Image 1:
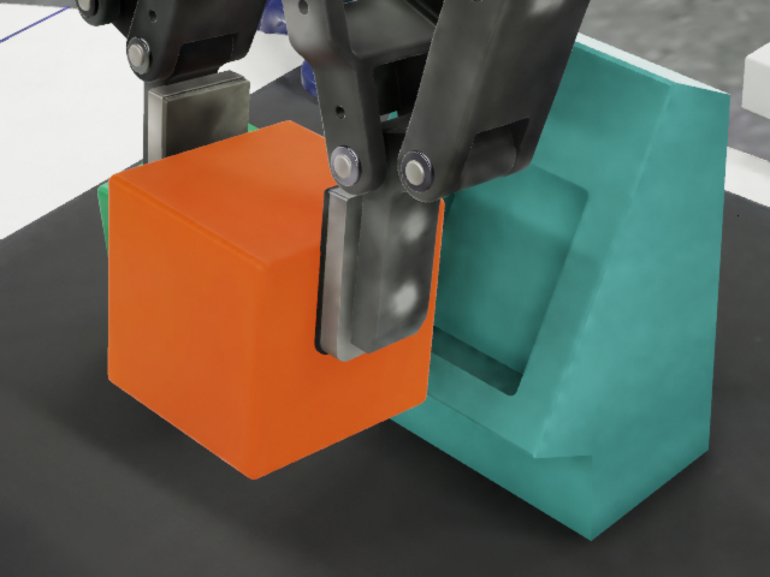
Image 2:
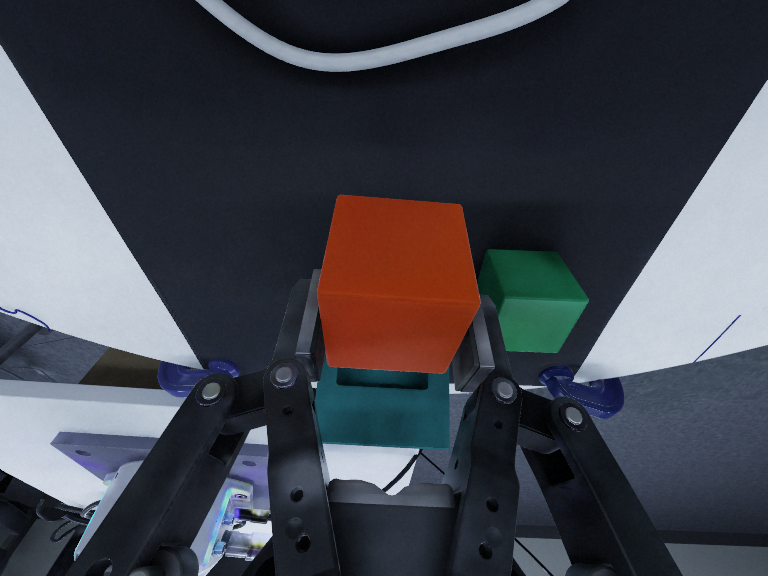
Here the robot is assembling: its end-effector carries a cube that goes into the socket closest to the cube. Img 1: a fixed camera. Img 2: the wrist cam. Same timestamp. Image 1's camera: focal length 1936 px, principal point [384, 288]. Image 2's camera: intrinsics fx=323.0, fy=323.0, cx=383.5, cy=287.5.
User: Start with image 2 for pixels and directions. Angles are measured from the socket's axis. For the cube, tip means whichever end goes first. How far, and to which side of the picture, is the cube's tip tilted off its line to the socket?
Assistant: 2.3° to the left
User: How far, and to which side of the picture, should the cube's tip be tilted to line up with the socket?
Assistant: 2.3° to the right
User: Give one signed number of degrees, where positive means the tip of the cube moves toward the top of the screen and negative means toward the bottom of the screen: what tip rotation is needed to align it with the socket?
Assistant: 20.8
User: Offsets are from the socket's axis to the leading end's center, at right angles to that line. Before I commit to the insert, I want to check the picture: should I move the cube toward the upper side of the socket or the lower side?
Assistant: Move it toward the lower side in the picture.
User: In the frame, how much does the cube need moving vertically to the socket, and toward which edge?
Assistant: 3.1 mm, toward the bottom edge
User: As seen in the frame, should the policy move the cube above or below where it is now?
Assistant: Below
